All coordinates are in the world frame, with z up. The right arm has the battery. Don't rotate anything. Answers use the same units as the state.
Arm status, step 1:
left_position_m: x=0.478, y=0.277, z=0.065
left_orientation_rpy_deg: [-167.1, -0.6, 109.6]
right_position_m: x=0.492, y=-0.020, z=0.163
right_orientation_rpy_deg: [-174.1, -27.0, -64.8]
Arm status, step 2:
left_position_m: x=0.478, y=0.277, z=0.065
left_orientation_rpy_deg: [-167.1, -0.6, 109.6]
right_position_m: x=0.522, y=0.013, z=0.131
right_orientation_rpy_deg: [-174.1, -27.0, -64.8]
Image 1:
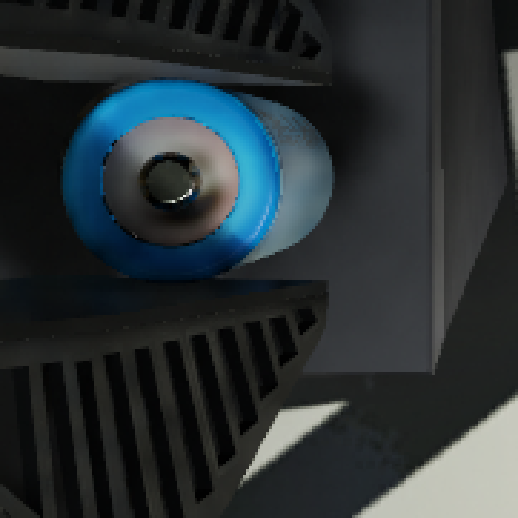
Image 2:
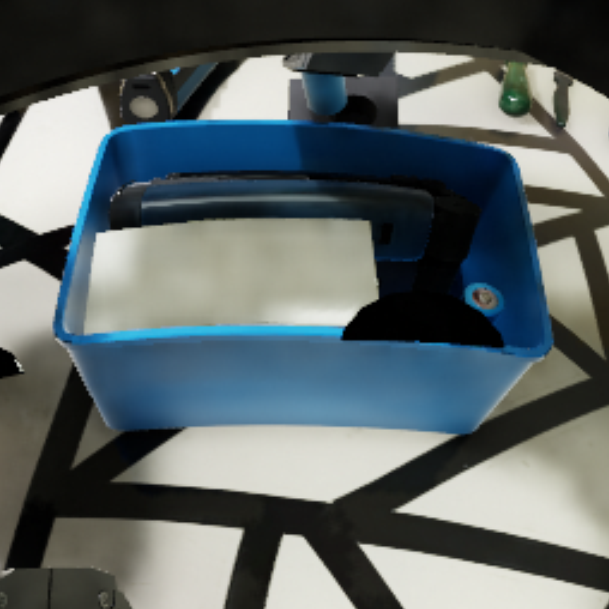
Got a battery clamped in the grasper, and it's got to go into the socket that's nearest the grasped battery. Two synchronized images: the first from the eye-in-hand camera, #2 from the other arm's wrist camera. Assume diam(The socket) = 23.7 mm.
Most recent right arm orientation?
[-174.1, -27.0, -64.8]

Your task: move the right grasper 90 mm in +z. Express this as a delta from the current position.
x=0.000, y=0.000, z=0.090
